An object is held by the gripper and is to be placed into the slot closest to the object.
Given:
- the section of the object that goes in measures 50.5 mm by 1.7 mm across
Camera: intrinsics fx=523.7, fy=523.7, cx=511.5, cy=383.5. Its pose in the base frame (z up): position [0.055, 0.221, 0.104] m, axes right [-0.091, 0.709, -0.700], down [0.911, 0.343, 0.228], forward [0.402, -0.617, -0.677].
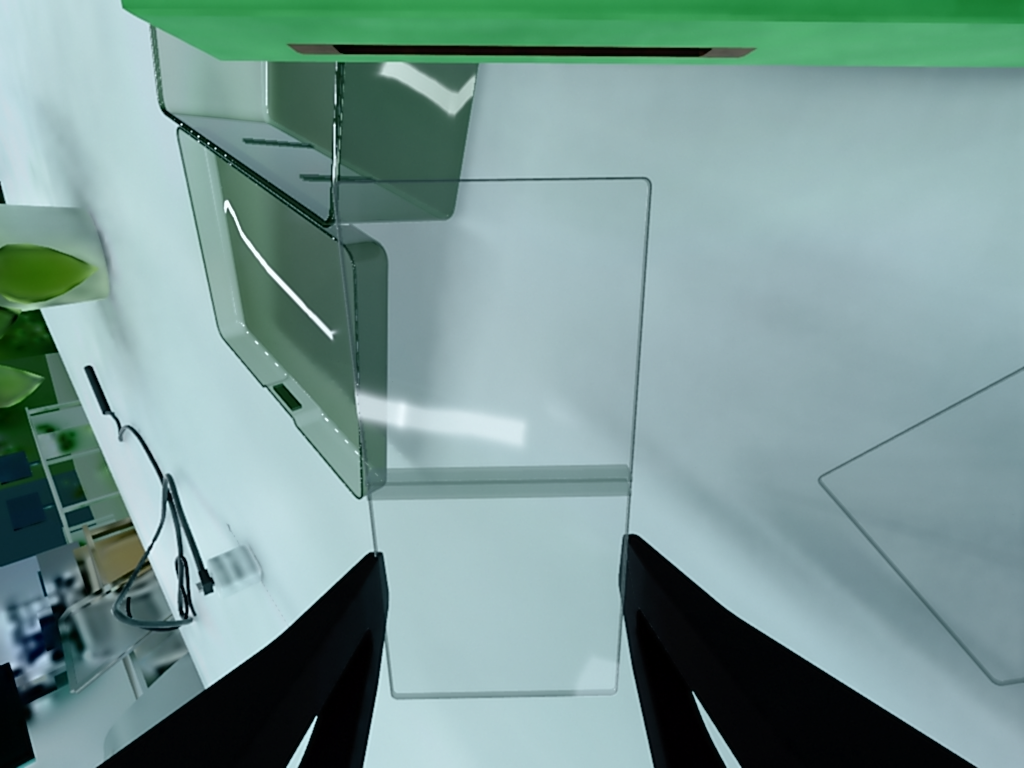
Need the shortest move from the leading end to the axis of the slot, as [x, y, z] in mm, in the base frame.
[-0.6, 4.7, -1.8]
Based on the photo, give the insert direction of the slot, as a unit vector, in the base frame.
[-0.99, -0.12, 0.00]
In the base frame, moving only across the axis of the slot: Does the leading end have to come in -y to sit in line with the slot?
no
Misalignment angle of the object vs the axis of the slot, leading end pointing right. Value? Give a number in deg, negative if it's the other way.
-1
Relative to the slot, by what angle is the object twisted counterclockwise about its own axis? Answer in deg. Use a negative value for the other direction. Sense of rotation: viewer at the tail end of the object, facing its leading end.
1
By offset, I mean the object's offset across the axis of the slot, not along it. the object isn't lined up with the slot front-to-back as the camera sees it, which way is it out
back, away from the camera
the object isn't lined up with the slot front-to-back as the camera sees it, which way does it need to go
forward, toward the camera
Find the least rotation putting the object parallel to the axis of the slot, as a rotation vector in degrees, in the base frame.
[0, -1, -1]
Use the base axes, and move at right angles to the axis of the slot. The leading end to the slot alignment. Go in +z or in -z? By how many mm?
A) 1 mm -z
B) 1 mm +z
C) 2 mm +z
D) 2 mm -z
D
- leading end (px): (492, 178)
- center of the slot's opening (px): (523, 51)
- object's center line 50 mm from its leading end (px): (499, 463)
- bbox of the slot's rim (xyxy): [333, 45, 713, 56]
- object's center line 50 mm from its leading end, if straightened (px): (494, 463)
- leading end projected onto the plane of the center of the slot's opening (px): (491, 54)
